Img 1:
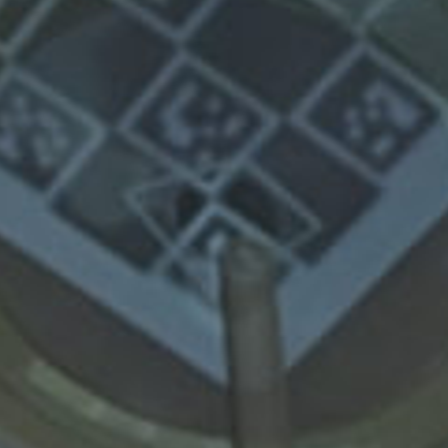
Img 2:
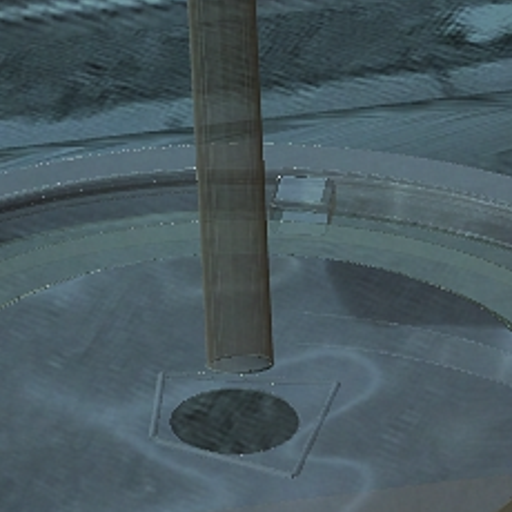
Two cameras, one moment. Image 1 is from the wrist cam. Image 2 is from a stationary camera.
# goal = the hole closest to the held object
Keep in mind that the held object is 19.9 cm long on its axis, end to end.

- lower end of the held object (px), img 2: (240, 365)
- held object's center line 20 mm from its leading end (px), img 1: (256, 379)
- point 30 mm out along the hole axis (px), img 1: (167, 377)
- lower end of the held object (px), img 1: (245, 257)
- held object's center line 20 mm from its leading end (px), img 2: (228, 142)
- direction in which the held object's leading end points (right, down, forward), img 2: [0.05, 0.96, 0.28]
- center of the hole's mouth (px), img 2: (252, 416)
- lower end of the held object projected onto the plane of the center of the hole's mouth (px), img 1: (248, 244)
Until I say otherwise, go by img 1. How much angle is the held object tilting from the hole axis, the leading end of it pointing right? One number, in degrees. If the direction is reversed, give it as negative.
-12.9
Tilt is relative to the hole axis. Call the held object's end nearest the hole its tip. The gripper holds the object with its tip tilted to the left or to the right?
The tip is tilted to the left.
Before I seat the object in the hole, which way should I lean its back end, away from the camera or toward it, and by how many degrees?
Toward the camera, by 4.8 degrees.
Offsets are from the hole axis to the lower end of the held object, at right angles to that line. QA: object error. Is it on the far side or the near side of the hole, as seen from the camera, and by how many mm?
Far side, 0.8 mm
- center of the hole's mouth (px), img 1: (214, 227)
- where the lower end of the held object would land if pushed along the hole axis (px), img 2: (241, 393)
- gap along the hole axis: 2.8 mm
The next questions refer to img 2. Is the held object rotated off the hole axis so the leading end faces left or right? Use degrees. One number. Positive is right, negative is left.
0.8
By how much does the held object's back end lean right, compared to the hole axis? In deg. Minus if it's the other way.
-0.8
